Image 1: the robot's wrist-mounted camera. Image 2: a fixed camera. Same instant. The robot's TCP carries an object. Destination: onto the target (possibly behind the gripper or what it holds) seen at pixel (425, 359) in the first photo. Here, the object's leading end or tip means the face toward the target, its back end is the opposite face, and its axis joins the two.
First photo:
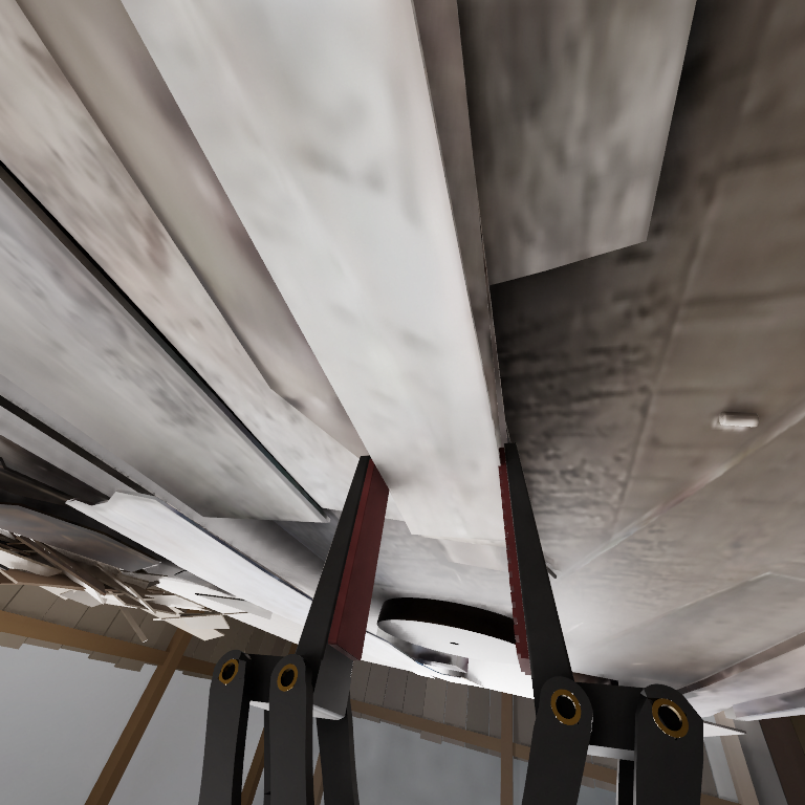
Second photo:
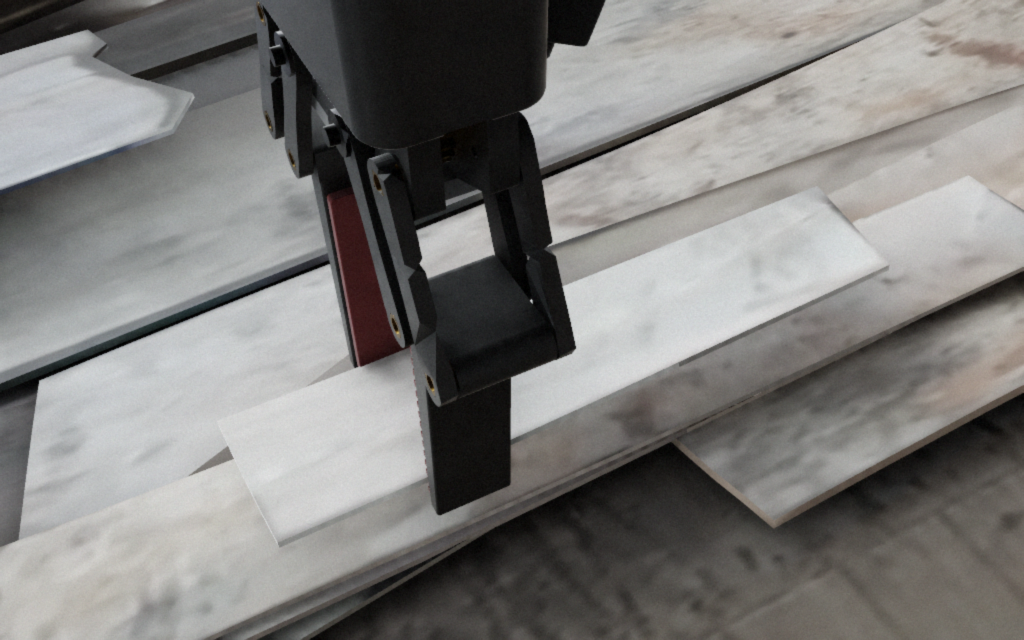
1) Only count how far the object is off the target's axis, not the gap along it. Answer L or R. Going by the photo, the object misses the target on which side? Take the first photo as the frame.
L

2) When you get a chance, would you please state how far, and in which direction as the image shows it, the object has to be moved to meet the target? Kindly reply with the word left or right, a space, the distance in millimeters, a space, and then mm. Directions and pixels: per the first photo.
right 6 mm

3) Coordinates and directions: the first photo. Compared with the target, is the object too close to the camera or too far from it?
Too close

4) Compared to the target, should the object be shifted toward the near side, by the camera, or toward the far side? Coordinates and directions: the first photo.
Toward the far side, 10 mm.

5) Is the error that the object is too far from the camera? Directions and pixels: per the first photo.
No
